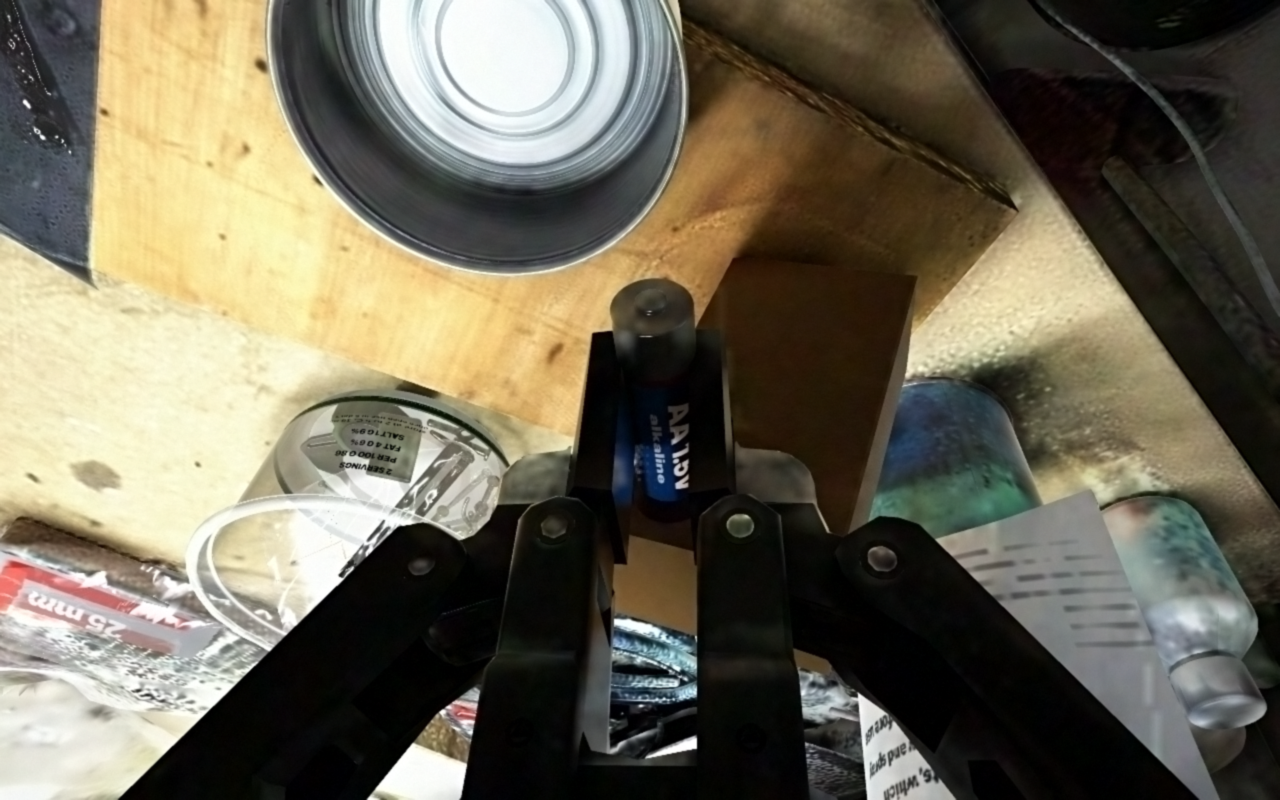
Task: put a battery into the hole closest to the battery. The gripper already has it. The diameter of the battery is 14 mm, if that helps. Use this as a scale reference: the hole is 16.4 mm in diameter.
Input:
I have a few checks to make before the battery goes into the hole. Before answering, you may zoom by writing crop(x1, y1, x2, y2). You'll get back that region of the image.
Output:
crop(540, 240, 890, 590)
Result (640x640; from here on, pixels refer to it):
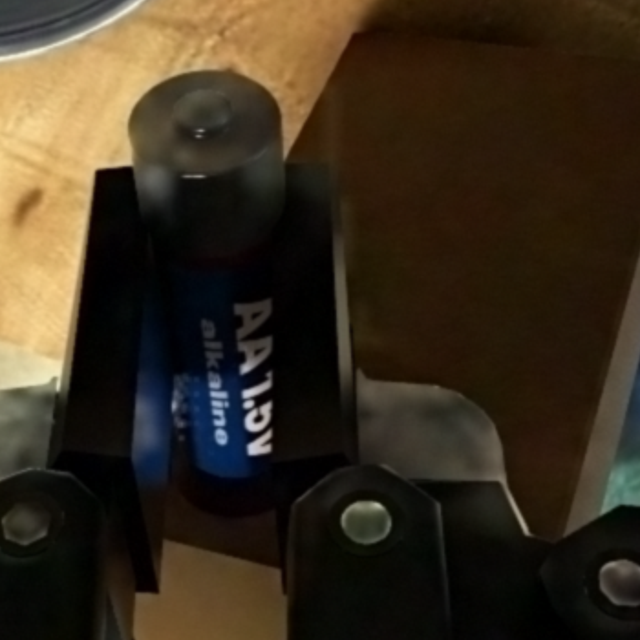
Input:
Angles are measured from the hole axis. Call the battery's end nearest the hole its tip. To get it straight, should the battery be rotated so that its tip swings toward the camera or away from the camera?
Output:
Toward the camera
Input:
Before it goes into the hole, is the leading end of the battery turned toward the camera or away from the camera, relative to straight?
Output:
away
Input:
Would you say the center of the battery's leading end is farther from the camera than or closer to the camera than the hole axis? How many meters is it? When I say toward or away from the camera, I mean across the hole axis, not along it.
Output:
Farther, 0.0018 m
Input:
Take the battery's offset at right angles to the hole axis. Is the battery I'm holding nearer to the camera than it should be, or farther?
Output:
It's farther than it should be.
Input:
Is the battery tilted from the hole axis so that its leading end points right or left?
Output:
Left
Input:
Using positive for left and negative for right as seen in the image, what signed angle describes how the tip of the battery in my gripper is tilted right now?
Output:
2.7°
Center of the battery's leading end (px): x=236, y=429
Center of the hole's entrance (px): x=241, y=460
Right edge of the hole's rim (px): x=310, y=447
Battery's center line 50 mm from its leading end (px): x=203, y=110
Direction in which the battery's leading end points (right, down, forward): [0.09, 0.64, 0.76]
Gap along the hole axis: 0.0035 m
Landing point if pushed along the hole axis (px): x=240, y=448
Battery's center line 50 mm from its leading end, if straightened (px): x=170, y=78
